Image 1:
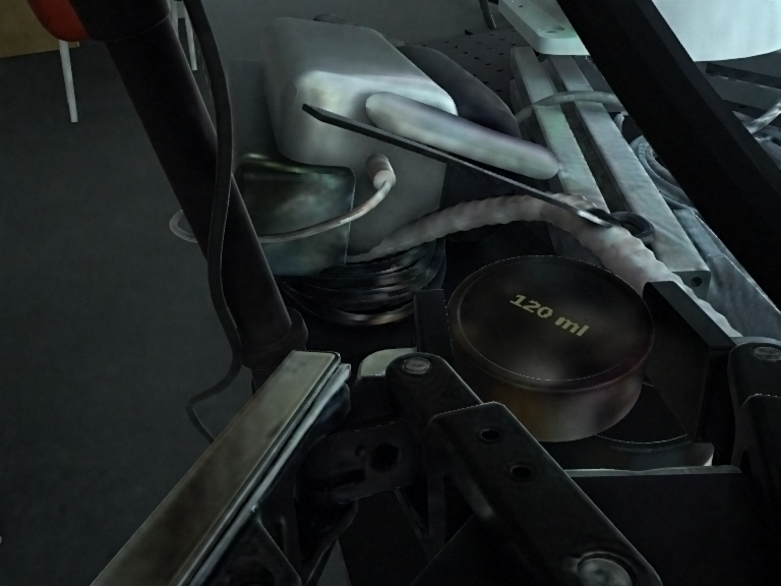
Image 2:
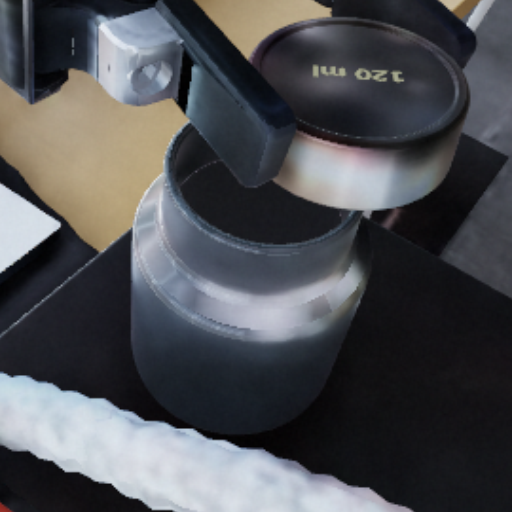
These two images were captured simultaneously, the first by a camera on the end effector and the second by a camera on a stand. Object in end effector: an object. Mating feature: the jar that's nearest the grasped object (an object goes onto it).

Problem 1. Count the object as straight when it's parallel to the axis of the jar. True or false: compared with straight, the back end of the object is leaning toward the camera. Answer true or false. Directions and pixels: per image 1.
true
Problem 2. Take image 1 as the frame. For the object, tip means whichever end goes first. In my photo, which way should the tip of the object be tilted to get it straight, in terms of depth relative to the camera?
Toward the camera
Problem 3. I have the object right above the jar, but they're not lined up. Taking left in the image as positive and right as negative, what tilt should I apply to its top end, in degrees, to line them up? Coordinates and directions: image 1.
4°
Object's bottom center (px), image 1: [541, 365]
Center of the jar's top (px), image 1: [626, 378]
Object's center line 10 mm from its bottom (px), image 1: [545, 334]
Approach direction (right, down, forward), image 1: [0.08, 0.84, 0.54]
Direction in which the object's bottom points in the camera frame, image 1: [0.03, 0.79, 0.61]
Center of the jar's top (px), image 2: [268, 166]
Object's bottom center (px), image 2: [347, 135]
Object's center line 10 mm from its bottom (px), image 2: [353, 99]
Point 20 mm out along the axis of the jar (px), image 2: [283, 92]
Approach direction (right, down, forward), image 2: [-0.16, 0.68, 0.71]
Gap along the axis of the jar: 2.9 mm
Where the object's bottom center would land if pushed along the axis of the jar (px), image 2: [344, 145]
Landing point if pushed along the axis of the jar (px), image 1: [541, 374]
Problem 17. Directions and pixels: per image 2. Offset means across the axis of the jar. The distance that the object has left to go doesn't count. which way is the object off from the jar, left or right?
right
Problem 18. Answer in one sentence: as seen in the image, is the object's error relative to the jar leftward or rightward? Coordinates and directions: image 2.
Its error is rightward.
